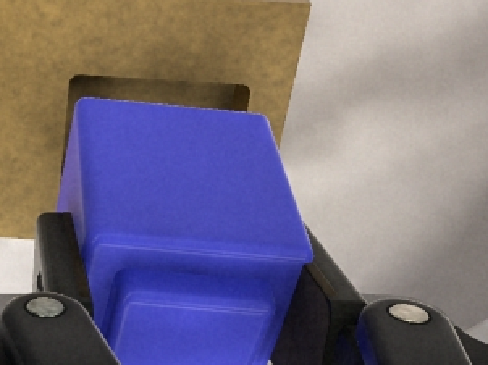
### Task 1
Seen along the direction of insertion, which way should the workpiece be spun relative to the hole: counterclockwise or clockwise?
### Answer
It should be spun counterclockwise.
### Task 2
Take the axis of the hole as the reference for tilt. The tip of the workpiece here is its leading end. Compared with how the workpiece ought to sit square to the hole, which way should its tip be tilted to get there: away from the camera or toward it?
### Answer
Away from the camera
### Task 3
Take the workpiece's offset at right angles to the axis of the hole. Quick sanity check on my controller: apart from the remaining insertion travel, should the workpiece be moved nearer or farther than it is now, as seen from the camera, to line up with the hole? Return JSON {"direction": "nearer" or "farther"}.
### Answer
{"direction": "farther"}
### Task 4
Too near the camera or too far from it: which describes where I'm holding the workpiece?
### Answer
Too near the camera.
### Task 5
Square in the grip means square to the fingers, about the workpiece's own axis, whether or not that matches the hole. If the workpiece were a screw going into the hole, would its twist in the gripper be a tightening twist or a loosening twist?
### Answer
It would be a tightening twist of 4.0 degrees.
